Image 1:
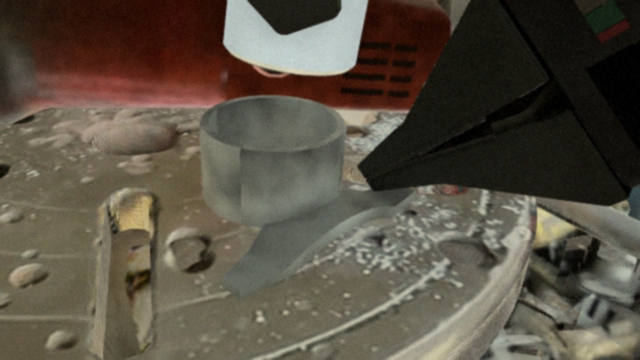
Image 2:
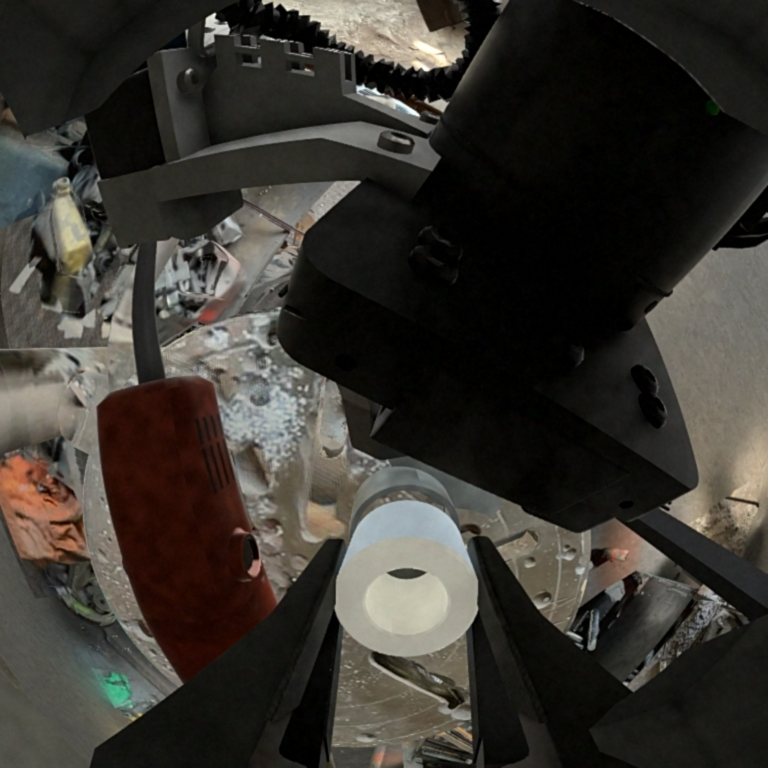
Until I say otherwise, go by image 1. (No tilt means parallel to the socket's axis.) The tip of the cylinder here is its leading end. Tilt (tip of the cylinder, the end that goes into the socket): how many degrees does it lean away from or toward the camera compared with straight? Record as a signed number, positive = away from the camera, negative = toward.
-3.4°
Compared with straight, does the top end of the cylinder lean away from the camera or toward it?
away
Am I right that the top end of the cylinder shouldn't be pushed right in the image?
Yes
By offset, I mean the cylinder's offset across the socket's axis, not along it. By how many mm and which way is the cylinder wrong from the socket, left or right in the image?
3.8 mm right
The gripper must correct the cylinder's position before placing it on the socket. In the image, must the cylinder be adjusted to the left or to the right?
To the left
